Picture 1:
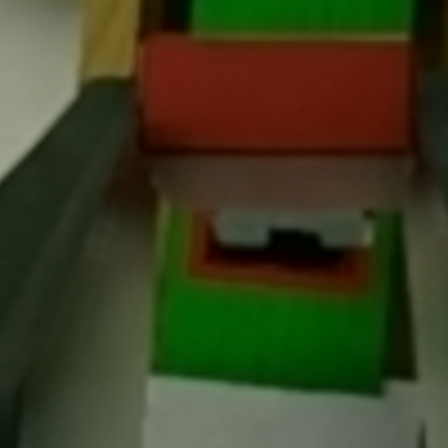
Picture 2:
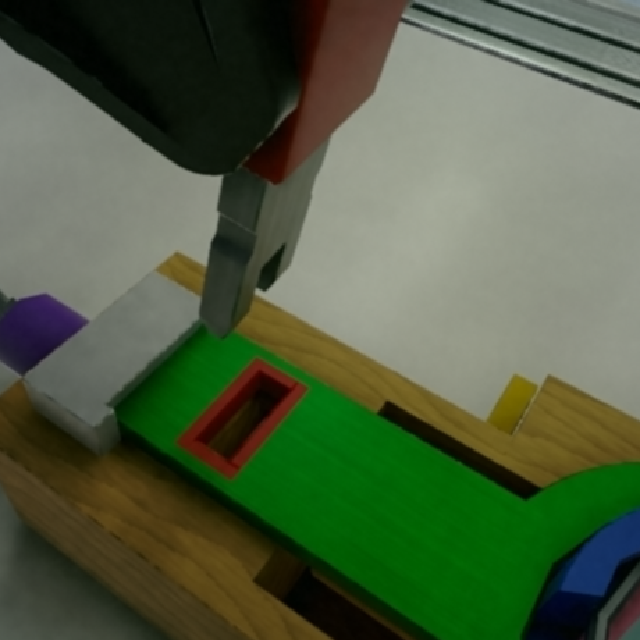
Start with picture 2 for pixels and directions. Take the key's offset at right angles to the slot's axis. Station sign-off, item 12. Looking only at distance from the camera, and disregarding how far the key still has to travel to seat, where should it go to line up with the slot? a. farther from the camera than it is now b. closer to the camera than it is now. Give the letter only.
a

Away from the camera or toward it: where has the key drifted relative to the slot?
Toward it

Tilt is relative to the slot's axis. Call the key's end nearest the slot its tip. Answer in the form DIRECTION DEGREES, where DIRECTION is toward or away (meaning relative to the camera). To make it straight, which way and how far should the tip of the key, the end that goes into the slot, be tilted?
toward 3

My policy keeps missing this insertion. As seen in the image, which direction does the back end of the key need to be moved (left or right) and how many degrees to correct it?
Left, 9 degrees

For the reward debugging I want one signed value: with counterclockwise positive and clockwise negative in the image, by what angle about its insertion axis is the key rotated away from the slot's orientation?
5°
